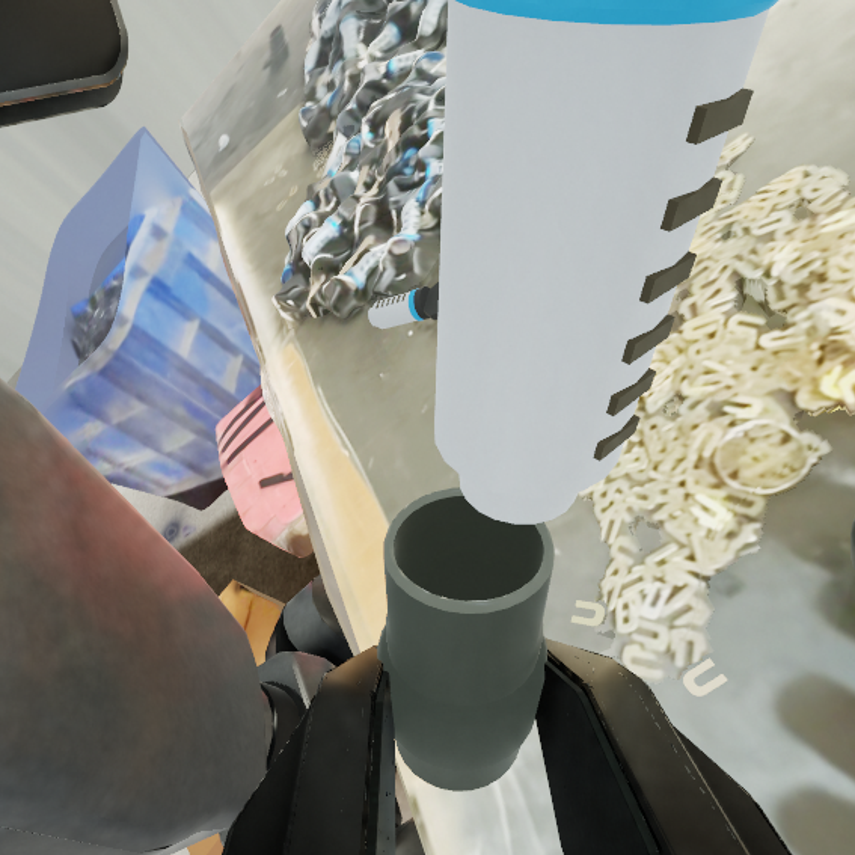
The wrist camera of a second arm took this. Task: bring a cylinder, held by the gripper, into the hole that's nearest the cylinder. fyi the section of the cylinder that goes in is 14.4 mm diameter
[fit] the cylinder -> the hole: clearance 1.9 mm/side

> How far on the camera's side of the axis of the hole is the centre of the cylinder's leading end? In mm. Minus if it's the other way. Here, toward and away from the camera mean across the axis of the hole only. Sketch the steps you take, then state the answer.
Leading end at (517, 482), hole at (468, 541)
Gap along the axis ≈ 18.7 mm
Pushed straight in, it lands at (502, 618)
Its miss has a component of 74.2 px closer to the camera
Scale that way ≈ 6.45 px/mm
Offset = 74.2 / 6.45 = 11.5 mm
Answer: 11.5

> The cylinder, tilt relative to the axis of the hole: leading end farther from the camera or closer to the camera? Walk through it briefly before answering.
If it were straight, the cylinder would be seen about 51° from end-on
It's seen about 49° from end-on
Its tail end leans 51 - 49 = 2° closer to the camera, so its leading end points farther from the camera
Answer: farther

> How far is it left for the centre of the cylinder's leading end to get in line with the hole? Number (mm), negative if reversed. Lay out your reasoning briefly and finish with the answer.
Leading end at (517, 482), hole at (468, 541)
Gap along the axis ≈ 18.7 mm
Pushed straight in, it lands at (502, 618)
Its miss has a component of 38.9 px right
Scale that way ≈ 8.74 px/mm
Offset = 38.9 / 8.74 = 4.5 mm
Answer: 4.5

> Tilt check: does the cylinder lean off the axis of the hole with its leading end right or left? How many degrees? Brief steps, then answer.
Leading end at (517, 482)
20 mm back along its center line: (562, 228)
If it were straight, that would be at (547, 222)
The difference has a component of 14.9 px right
At about 16.95 px/mm, that's 14.9 / 16.95 = 0.9 mm
Its tail end leans asin(0.9 / 20) = 3° that way, so its leading end points left
Answer: 3° left

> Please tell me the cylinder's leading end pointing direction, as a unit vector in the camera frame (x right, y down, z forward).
[-0.01, 0.63, 0.77]

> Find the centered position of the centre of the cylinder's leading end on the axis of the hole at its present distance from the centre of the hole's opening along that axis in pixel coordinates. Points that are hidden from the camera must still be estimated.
(474, 405)

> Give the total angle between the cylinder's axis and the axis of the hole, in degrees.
3

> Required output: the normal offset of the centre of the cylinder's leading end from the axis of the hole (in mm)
12.3
